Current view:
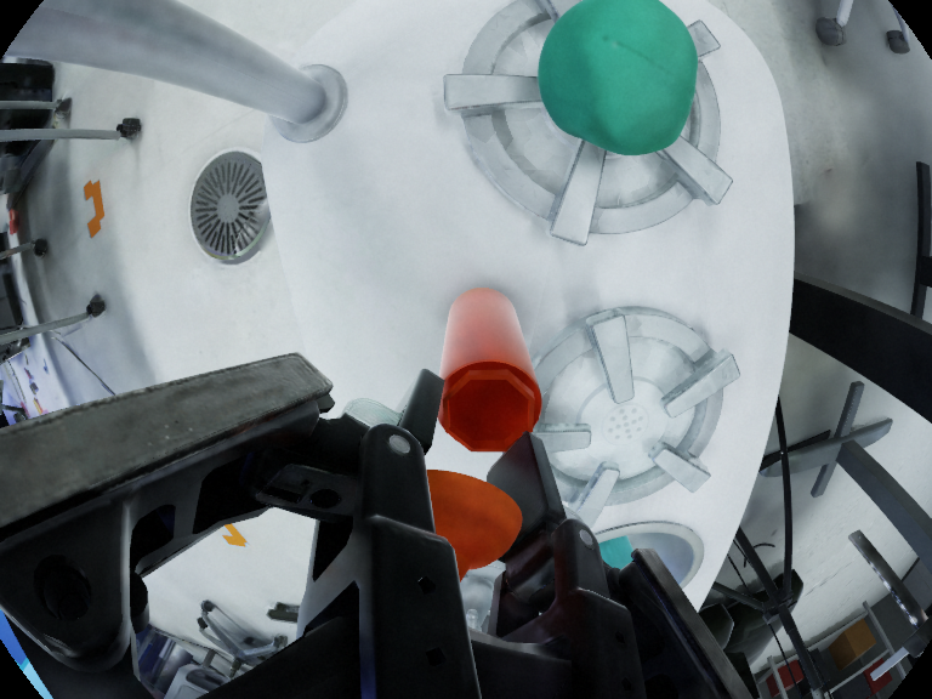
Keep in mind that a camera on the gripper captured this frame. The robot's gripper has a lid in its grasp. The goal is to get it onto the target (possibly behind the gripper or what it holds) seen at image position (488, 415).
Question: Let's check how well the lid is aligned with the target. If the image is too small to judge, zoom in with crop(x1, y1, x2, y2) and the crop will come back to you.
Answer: crop(260, 250, 600, 590)
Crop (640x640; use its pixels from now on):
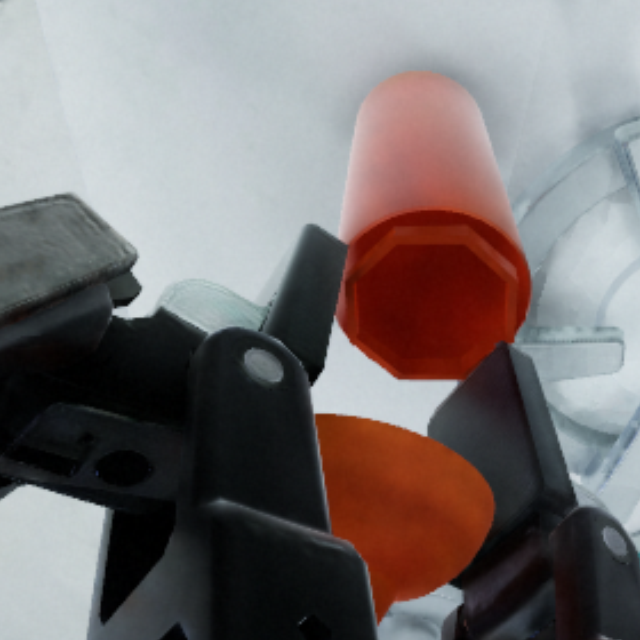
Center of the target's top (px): [431, 312]
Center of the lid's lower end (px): [359, 493]
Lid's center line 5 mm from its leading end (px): [351, 525]
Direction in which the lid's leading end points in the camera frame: [0.18, -0.53, 0.83]
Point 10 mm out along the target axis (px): [430, 347]
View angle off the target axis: 31°
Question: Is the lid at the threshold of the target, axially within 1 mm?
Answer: No
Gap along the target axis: 0.033 m
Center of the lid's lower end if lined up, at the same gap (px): [426, 450]
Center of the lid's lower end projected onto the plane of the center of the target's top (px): [380, 352]
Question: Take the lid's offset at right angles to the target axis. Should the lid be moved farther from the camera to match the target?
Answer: No
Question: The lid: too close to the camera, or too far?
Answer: Too far
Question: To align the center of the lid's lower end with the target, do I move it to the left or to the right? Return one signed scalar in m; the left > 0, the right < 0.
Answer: -0.008
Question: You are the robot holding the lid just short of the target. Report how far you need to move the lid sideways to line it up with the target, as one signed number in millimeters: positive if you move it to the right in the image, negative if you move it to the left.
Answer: +8 mm
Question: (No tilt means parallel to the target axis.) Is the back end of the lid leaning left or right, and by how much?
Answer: Left, 6°
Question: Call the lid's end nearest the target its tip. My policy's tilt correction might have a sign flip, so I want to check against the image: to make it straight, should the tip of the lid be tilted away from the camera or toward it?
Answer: The tip should be tilted away from the camera.
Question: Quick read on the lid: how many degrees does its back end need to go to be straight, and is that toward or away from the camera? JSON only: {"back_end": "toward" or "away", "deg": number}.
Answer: {"back_end": "toward", "deg": 12}
